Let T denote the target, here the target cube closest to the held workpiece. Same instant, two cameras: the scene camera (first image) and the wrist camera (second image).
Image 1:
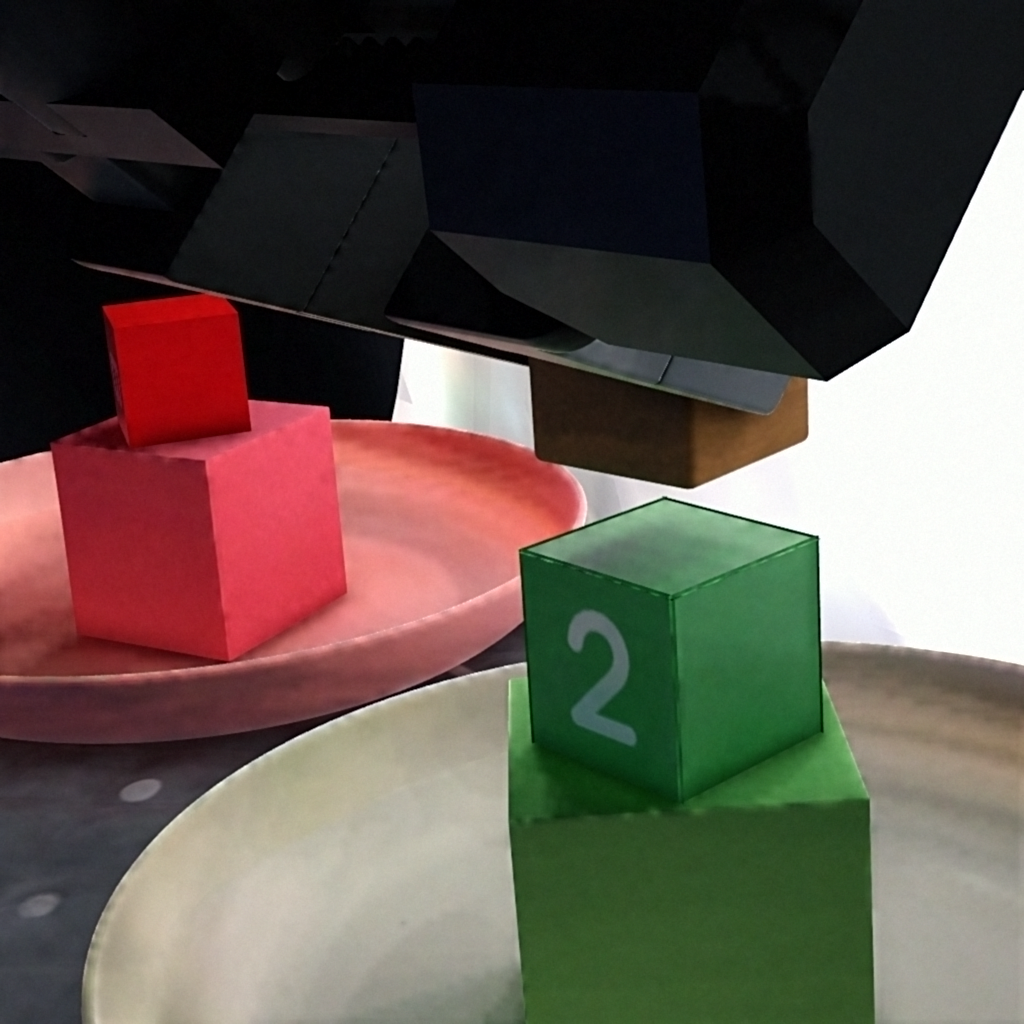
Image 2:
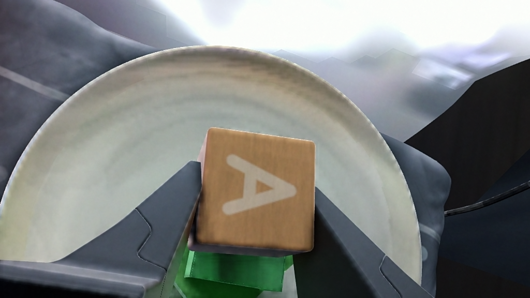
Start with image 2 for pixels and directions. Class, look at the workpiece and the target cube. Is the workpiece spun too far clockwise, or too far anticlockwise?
anticlockwise
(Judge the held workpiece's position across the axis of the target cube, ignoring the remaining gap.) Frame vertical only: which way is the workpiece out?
Toward the top
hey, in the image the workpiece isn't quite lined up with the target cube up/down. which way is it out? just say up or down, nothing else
up
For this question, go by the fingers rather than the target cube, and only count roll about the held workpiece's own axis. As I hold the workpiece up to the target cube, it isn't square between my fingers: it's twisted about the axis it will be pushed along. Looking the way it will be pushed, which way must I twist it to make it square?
Clockwise
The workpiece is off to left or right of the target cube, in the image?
Left
